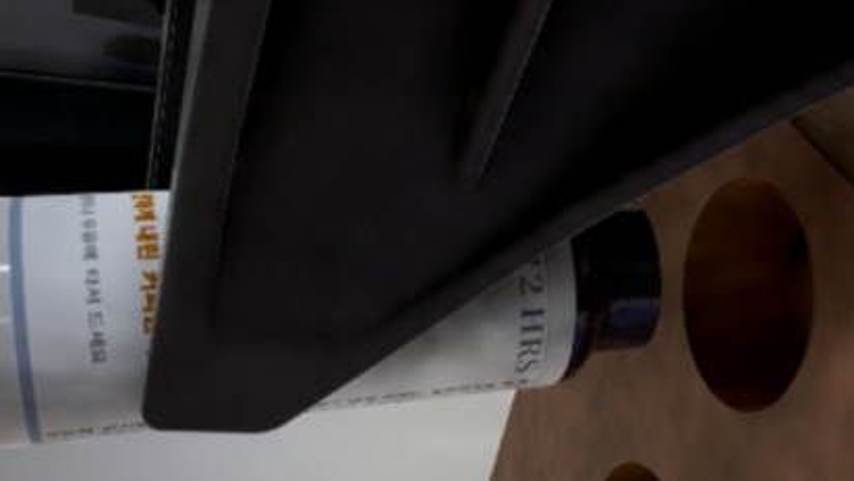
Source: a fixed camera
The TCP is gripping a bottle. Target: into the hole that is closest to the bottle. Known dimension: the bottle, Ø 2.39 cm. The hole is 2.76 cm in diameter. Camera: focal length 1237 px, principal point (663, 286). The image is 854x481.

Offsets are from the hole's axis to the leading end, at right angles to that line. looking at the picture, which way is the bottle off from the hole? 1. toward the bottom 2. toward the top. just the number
2

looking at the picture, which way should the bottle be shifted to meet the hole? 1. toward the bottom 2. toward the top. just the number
1

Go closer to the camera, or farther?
Closer.

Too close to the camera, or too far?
Too far.

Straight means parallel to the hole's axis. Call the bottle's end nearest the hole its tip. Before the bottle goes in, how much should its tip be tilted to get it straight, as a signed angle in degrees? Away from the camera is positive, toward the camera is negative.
+6°

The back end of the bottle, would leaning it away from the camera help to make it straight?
No

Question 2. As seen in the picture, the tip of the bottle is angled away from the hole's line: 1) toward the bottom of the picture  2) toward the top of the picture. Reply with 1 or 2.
2

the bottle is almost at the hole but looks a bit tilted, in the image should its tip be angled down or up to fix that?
its tip should be angled down.
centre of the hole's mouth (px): (742, 294)
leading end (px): (631, 273)
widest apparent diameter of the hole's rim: 235 px
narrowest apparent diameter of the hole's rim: 131 px
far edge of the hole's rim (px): (682, 293)
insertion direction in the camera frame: [0.87, 0.00, 0.50]
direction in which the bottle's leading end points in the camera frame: [0.91, -0.08, 0.40]
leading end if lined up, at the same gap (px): (658, 294)
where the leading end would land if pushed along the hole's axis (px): (713, 273)
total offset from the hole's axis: 7 mm
